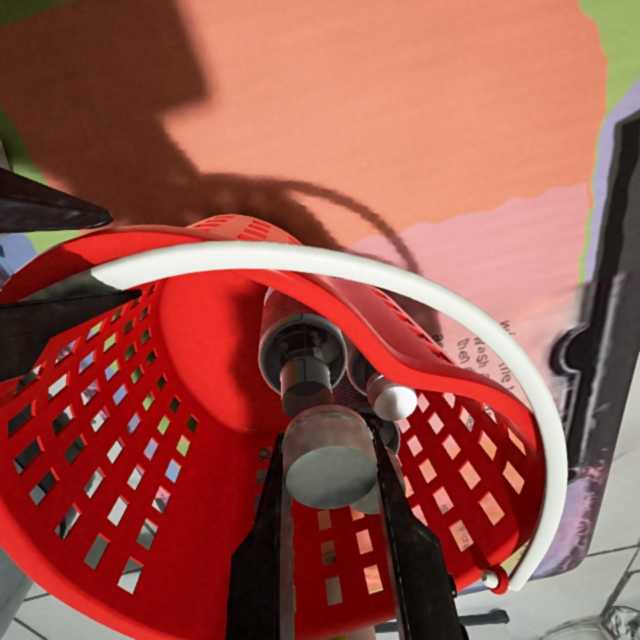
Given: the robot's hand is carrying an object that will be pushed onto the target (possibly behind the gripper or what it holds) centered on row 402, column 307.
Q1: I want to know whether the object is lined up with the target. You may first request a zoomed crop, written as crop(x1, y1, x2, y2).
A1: crop(210, 330, 420, 540)
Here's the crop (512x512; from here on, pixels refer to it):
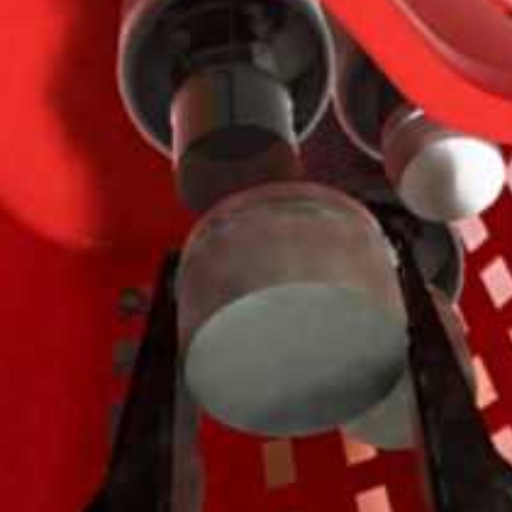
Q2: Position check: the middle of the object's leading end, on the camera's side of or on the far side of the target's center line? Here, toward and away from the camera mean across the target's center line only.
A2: camera's side
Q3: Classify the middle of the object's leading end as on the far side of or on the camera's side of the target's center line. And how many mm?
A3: 5 mm to the camera's side
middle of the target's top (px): (238, 176)
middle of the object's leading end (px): (283, 259)
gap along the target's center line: 24 mm
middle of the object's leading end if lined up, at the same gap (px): (248, 290)
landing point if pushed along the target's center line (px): (267, 148)
